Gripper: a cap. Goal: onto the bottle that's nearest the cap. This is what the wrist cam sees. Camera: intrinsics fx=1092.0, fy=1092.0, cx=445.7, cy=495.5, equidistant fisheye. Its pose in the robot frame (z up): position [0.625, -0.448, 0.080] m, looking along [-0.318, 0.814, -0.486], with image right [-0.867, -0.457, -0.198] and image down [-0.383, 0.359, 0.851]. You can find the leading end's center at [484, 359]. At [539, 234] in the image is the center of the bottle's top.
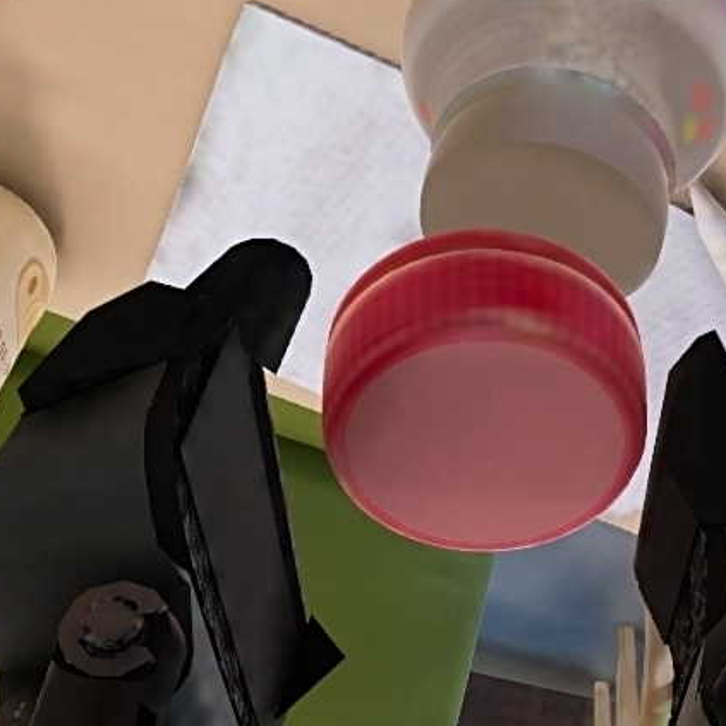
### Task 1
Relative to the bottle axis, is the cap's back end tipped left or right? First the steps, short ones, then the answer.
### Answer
Leading end at [484, 359]
10 mm back along its center line: [484, 409]
If it were straight, that would be at [470, 421]
The difference has a component of 11.7 px right
At about 7.93 px/mm, that's 11.7 / 7.93 = 1.5 mm
Its back end leans asin(1.5 / 10) = 9° that way, so its leading end points left
Answer: Right

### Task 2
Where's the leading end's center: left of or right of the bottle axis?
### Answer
Left

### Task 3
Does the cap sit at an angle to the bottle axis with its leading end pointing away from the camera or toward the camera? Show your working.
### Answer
If it were straight, the cap would be seen about 53° from end-on
It's seen about 39° from end-on
Its back end leans 53 - 39 = 14° toward the camera, so its leading end points away from the camera
Answer: Away

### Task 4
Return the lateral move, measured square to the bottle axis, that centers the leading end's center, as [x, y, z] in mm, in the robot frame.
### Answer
[-5.5, 3.3, 0.0]

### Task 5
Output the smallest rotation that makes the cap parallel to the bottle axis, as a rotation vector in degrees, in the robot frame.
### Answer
[-17, 2, 0]

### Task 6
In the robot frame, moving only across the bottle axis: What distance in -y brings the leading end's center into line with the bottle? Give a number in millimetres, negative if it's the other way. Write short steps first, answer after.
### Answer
Move right ≈ 3.8 mm, along [-0.92, -0.39, 0.00]
Move away from the camera ≈ 5.2 mm, along [-0.39, 0.92, 0.00]
y: 3.8 × -0.39 + 5.2 × 0.92 = 3.3 mm
Answer: -3.3

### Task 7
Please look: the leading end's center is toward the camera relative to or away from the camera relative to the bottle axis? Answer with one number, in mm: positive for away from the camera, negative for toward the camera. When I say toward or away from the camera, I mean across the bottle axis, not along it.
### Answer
-5.2

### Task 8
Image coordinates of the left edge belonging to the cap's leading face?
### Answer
[328, 341]

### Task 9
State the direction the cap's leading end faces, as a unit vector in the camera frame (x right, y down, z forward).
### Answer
[0.02, -0.72, 0.69]

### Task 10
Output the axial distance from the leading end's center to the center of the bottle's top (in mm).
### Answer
29.2 mm

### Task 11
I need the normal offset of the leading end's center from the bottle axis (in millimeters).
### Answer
6.4 mm
